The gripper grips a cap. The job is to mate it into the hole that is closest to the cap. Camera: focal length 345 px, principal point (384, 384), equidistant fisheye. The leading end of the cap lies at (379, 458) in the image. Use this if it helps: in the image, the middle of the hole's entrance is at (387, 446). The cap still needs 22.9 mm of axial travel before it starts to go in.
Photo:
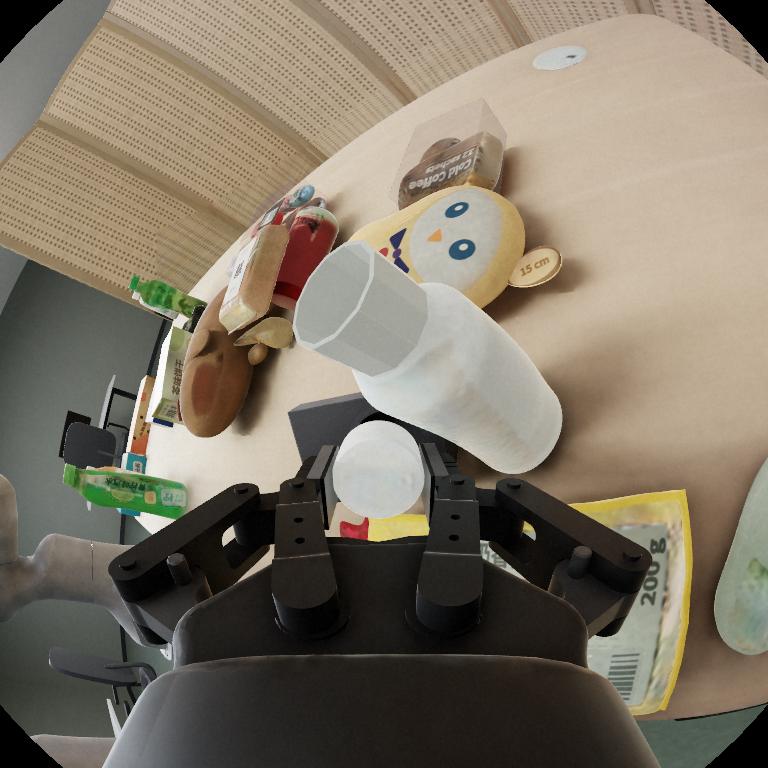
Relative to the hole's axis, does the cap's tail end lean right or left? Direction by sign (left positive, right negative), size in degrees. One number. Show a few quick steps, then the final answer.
Leading end at (379, 458)
20 mm back along its center line: (378, 476)
If it were straight, that would be at (373, 476)
The difference has a component of 4.8 px right
At about 2.43 px/mm, that's 4.8 / 2.43 = 2.0 mm
Its tail end leans asin(2.0 / 20) = 6° that way, so its leading end points left
So: -6
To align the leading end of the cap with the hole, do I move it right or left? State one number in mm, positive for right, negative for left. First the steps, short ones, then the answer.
Leading end at (379, 458), hole at (387, 446)
Gap along the axis ≈ 22.9 mm
Pushed straight in, it lands at (385, 442)
Its miss has a component of 3.8 px left
Scale that way ≈ 1.89 px/mm
Offset = 3.8 / 1.89 = 2.0 mm
So: 2.0
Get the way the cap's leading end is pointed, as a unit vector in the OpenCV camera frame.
[0.02, -0.17, 0.99]
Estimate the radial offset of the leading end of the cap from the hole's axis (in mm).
2.6 mm
